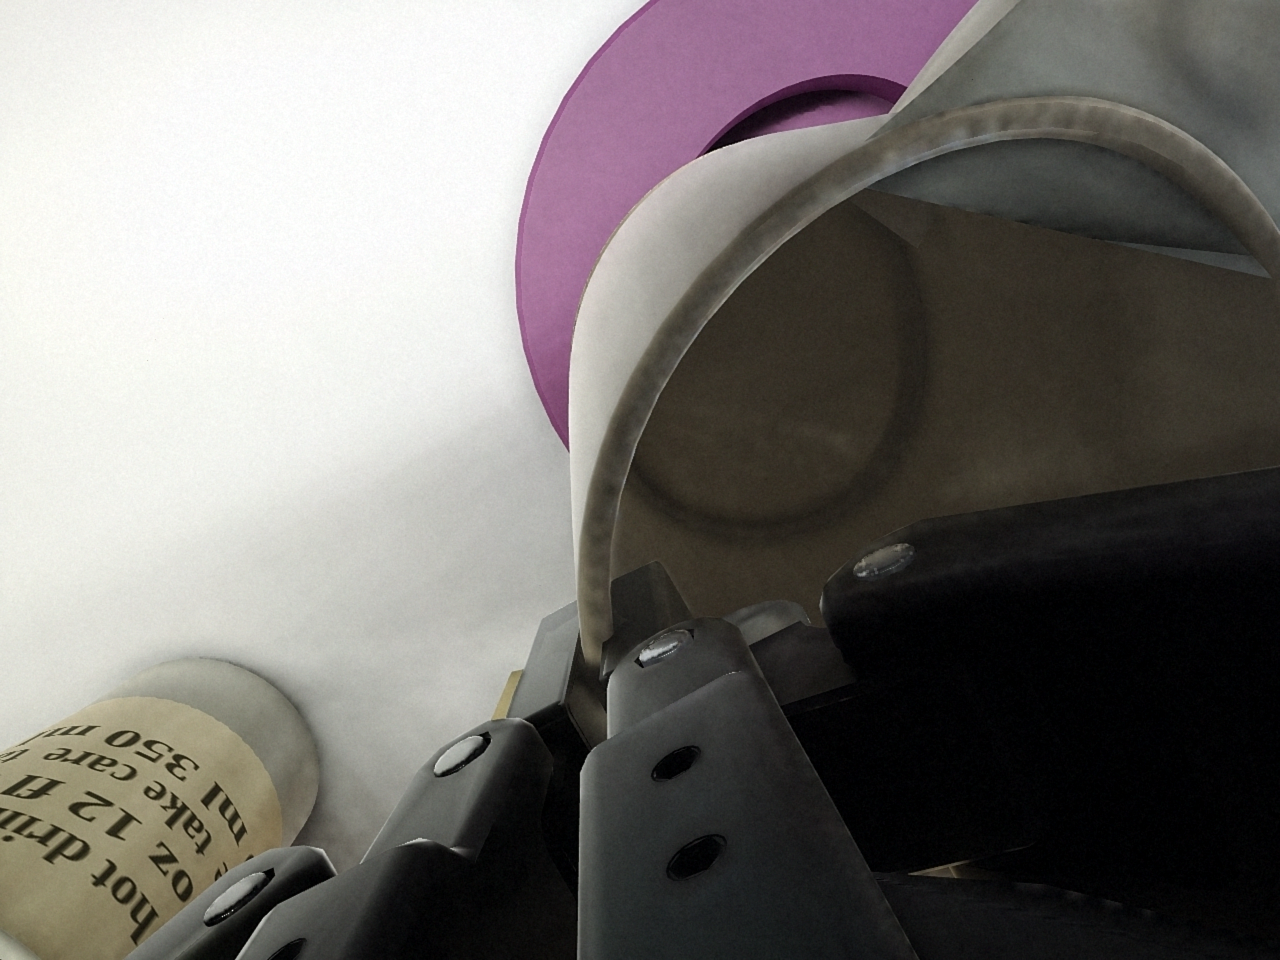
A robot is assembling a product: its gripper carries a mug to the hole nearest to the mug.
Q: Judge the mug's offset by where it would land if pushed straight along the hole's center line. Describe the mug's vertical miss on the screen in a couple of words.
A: Too far down
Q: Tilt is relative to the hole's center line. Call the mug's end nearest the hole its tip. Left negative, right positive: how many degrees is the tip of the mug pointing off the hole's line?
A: -8°
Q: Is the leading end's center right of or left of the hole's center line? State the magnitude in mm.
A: Left, 18 mm
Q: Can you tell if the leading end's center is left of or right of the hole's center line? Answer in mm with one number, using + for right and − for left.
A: -18
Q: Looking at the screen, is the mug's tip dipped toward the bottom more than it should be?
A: No
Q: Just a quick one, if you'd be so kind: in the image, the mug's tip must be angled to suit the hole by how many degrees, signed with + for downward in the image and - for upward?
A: +7°
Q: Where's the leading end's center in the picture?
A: (763, 357)
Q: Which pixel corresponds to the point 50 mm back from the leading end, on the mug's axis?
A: (837, 424)
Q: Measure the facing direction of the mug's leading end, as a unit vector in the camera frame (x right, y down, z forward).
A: [-0.11, -0.32, 0.94]
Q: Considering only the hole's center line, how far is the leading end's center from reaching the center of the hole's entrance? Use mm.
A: Can't tell exactly from nearly end-on: about 21 to 45 mm. A side view would settle it.
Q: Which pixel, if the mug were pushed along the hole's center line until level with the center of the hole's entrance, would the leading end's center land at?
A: (753, 347)
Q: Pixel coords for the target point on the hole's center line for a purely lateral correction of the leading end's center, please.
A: (857, 284)
